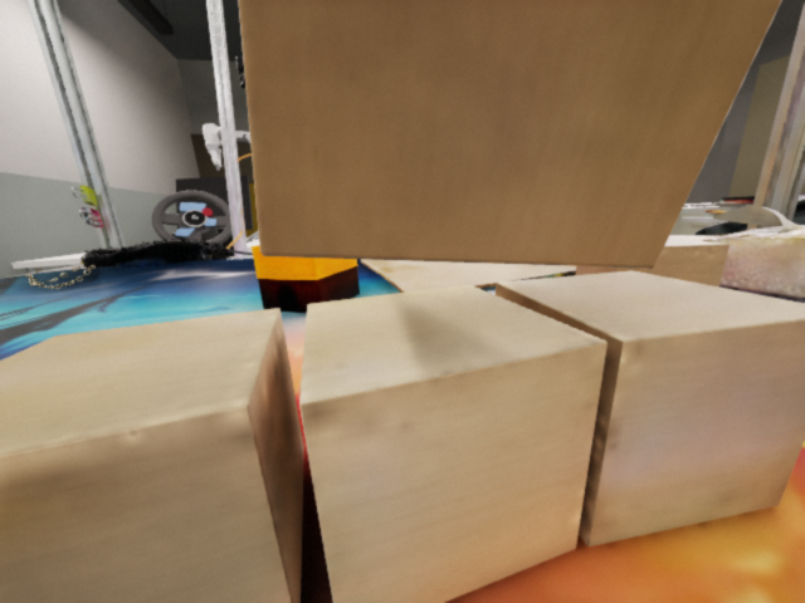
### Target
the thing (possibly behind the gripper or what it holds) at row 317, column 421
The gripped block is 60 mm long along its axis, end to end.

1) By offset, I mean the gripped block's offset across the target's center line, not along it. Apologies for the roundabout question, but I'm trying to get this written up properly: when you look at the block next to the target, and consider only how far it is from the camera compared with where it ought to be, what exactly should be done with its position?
Move it farther from the camera

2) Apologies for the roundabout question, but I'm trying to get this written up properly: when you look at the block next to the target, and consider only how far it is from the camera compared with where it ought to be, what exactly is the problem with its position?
It's too close to the camera

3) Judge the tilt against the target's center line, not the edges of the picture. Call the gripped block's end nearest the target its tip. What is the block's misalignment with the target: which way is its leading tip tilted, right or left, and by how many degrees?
Left, 10 degrees

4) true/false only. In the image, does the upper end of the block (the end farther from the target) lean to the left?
false

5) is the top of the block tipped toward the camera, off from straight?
yes

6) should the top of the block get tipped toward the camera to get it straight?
no

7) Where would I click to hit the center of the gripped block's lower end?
(428, 223)

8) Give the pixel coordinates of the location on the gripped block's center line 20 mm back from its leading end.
(443, 116)

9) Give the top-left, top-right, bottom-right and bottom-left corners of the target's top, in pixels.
(306, 303), (470, 283), (611, 341), (296, 404)

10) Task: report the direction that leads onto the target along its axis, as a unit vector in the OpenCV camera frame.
[0.05, 0.96, 0.28]

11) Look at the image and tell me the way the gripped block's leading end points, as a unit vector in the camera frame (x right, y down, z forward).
[-0.11, 0.91, 0.41]

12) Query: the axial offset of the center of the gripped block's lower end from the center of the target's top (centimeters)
2.44

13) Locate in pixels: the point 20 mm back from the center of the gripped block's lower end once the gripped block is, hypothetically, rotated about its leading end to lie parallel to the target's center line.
(425, 119)

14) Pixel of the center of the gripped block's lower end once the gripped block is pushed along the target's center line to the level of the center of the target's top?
(430, 328)

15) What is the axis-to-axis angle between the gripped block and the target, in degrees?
12
